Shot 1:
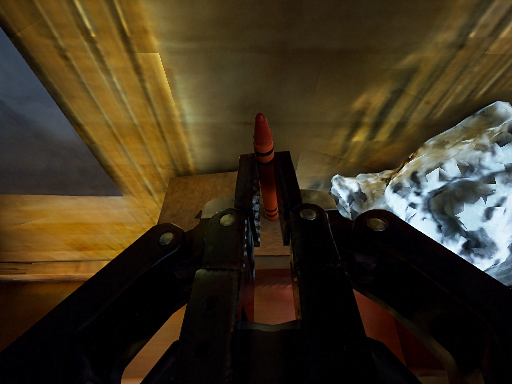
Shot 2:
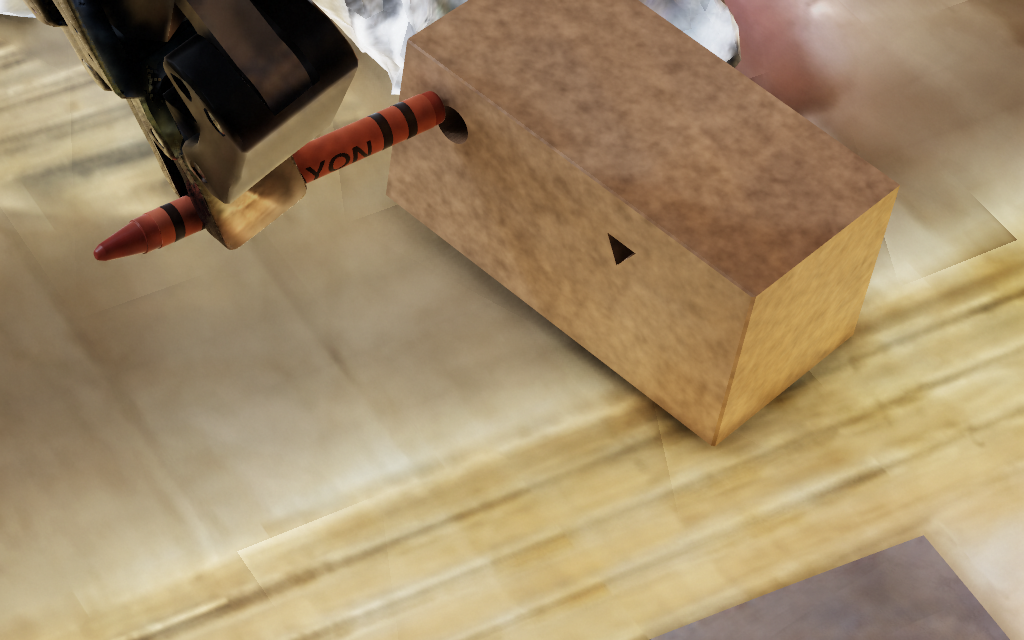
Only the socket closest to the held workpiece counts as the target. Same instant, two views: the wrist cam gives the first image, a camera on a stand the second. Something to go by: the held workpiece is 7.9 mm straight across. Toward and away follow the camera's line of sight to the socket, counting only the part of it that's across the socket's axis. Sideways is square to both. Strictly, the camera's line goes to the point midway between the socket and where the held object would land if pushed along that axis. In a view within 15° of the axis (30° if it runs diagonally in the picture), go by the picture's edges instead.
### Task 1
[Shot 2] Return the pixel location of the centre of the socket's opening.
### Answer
(452, 124)
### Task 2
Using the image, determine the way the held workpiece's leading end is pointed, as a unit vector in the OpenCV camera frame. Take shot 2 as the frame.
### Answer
[0.79, -0.39, 0.47]
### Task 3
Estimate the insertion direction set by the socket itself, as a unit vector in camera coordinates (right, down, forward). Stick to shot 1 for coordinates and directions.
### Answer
[0.28, 0.49, 0.83]
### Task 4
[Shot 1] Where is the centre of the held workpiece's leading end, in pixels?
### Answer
(271, 216)
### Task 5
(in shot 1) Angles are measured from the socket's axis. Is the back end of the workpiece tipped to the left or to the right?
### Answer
right
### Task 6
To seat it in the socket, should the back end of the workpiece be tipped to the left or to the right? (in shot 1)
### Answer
left
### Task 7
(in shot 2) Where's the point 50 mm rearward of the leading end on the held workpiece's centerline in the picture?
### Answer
(243, 190)
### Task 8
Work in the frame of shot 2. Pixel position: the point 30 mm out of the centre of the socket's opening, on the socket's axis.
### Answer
(355, 189)
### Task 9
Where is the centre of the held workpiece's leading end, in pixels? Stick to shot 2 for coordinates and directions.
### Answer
(436, 106)
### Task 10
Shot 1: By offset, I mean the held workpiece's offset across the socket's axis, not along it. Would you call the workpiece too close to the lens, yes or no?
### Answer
Yes
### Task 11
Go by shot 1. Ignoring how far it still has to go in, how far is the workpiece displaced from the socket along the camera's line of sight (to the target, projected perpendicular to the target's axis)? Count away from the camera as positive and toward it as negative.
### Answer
-5 mm
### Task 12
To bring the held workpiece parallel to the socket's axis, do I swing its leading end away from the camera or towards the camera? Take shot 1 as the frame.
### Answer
Towards
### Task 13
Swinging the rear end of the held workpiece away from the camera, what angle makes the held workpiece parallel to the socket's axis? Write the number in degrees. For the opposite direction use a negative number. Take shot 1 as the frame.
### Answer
+5
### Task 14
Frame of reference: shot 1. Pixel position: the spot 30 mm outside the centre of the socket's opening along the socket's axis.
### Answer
(254, 189)
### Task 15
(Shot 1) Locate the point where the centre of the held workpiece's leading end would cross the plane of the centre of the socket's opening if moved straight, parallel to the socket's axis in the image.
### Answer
(272, 217)
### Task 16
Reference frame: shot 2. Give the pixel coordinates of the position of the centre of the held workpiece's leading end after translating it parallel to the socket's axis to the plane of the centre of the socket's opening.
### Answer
(442, 102)
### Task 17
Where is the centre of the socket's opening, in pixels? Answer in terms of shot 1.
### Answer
(267, 212)
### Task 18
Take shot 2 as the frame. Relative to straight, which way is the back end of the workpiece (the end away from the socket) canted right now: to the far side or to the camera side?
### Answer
Far side
